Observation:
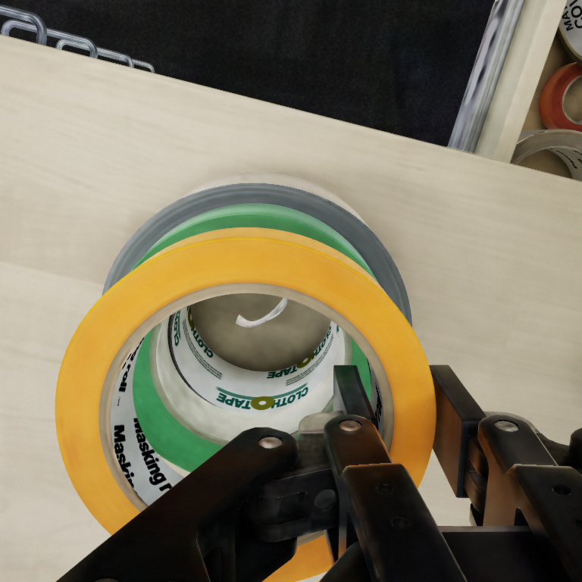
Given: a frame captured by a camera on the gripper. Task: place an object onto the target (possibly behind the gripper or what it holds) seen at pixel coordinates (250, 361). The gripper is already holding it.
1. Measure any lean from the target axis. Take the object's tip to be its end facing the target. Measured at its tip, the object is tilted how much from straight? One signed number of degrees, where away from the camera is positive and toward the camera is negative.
+4°
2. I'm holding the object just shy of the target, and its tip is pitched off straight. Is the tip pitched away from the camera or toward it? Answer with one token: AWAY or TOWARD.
AWAY
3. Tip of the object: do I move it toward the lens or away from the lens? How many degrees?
Toward the lens, 4°
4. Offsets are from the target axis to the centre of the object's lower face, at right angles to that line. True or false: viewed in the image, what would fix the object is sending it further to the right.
False
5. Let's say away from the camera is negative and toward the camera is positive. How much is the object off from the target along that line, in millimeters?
+8.1 mm
